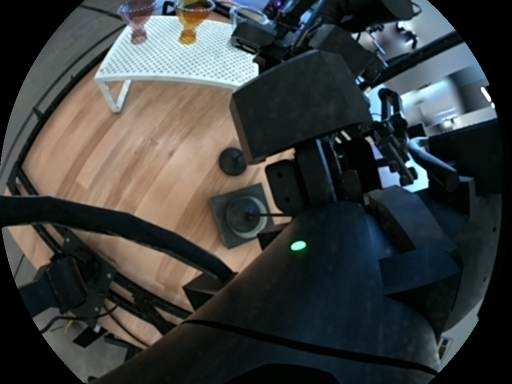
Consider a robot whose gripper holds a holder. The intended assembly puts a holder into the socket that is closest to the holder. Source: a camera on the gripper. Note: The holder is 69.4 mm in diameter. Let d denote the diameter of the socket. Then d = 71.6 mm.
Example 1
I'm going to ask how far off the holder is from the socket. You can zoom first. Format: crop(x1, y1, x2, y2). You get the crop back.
crop(210, 160, 310, 260)
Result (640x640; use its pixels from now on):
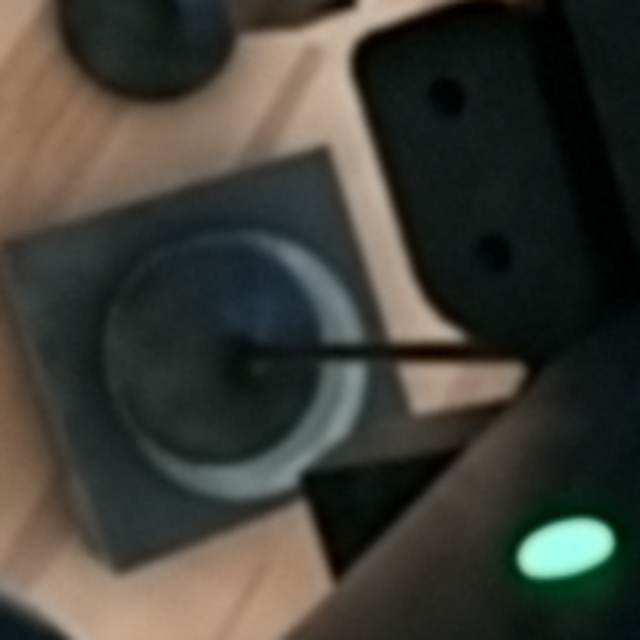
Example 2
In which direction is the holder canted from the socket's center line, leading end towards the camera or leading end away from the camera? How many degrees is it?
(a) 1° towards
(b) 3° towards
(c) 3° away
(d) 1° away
b
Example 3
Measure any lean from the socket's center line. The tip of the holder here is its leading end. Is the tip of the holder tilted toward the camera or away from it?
toward
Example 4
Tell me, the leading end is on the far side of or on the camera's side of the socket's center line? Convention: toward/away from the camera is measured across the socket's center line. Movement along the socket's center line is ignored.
Camera's side
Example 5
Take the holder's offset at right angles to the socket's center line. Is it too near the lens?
Yes
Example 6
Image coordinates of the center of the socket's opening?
(244, 364)
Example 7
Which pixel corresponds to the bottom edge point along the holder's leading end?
(212, 467)
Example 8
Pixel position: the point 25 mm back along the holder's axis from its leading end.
(251, 352)
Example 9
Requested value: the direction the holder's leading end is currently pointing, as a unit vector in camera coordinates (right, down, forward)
[-0.44, 0.11, 0.89]
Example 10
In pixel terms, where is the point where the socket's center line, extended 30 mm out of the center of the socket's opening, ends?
(280, 366)
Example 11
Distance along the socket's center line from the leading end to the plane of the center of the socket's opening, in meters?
Unclear at this size: probably 0.0010 to 0.0380 m. A closer look would help.
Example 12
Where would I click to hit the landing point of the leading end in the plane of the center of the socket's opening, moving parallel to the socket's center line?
(199, 351)
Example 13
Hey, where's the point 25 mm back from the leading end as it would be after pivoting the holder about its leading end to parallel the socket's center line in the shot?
(246, 352)
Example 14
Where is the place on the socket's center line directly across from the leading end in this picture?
(264, 365)
